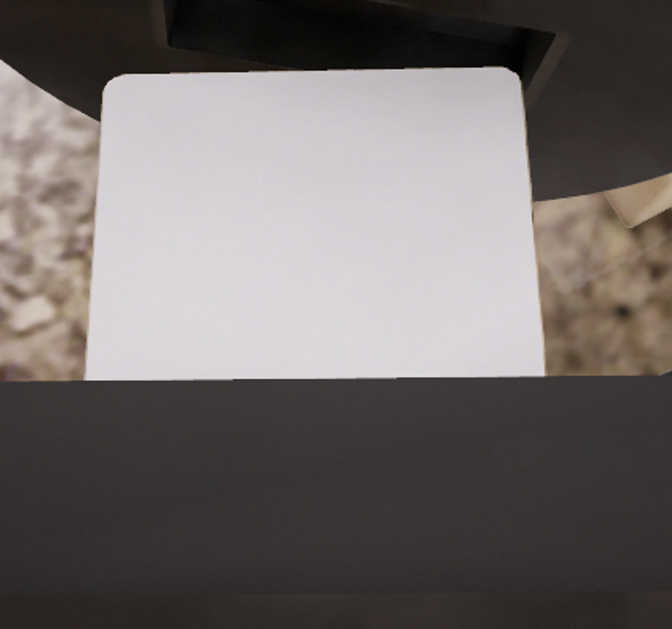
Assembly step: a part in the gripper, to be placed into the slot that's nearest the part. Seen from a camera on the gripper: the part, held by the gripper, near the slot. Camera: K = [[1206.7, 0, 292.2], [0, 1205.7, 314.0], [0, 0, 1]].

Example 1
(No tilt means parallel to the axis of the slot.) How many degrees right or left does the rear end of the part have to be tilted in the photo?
9° left.

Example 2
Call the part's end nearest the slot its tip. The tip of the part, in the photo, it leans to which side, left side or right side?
left

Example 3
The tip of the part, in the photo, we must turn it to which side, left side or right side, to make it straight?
right

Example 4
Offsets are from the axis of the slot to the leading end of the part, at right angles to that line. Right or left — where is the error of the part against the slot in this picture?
Left

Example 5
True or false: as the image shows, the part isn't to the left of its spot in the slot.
False

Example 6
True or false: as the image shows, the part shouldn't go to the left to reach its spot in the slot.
True

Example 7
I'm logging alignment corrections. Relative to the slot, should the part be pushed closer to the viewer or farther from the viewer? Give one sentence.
It should be pushed farther from the viewer.

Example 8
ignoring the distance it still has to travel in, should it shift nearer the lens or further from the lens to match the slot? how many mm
further from the lens, 20.7 mm

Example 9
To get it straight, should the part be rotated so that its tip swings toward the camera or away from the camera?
Toward the camera

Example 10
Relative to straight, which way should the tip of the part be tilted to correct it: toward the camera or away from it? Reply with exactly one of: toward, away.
toward

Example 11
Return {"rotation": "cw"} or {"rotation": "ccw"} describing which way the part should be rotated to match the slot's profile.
{"rotation": "cw"}

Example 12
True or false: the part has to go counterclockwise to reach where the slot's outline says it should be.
False.
